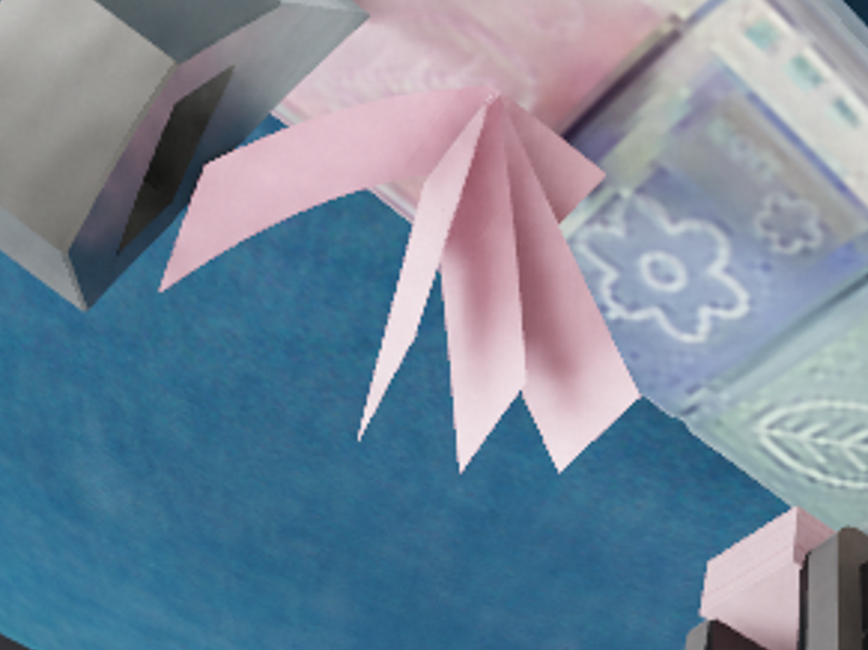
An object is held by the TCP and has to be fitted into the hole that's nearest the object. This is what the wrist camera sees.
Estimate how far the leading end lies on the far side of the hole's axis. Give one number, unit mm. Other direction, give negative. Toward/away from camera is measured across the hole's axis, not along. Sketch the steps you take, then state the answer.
Leading end at (747, 561), hole at (173, 157)
Gap along the axis ≈ 87.8 mm
Pushed straight in, it lands at (166, 161)
Its miss has a component of 3.6 px towards the camera
Scale that way ≈ 2.29 px/mm
Offset = 3.6 / 2.29 = 1.6 mm
Answer: -1.6
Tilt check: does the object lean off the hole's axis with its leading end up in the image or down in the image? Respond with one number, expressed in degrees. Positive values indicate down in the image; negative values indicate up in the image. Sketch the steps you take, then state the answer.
Leading end at (747, 561)
10 mm back along its center line: (800, 594)
If it were straight, that would be at (798, 594)
The difference has a component of 1.7 px up in the image
At about 7.1 px/mm, that's 1.7 / 7.1 = 0.2 mm
Its tail end leans asin(0.2 / 10) = 1° that way, so its leading end points down in the image
Answer: +1
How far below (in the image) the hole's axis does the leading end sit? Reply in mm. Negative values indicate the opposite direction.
+0.7
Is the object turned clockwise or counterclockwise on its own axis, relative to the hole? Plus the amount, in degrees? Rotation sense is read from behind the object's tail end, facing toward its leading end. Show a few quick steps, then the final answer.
Across its leading end, its midline runs from (743, 589) to (750, 535)
Matched to the hole, that would run from (745, 588) to (748, 536)
So it's rolled about 6° counterclockwise
Answer: counterclockwise, 6°
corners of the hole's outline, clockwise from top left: (175, 103), (240, 59), (173, 201), (115, 257)
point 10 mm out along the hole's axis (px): (238, 205)
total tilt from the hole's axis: 3°
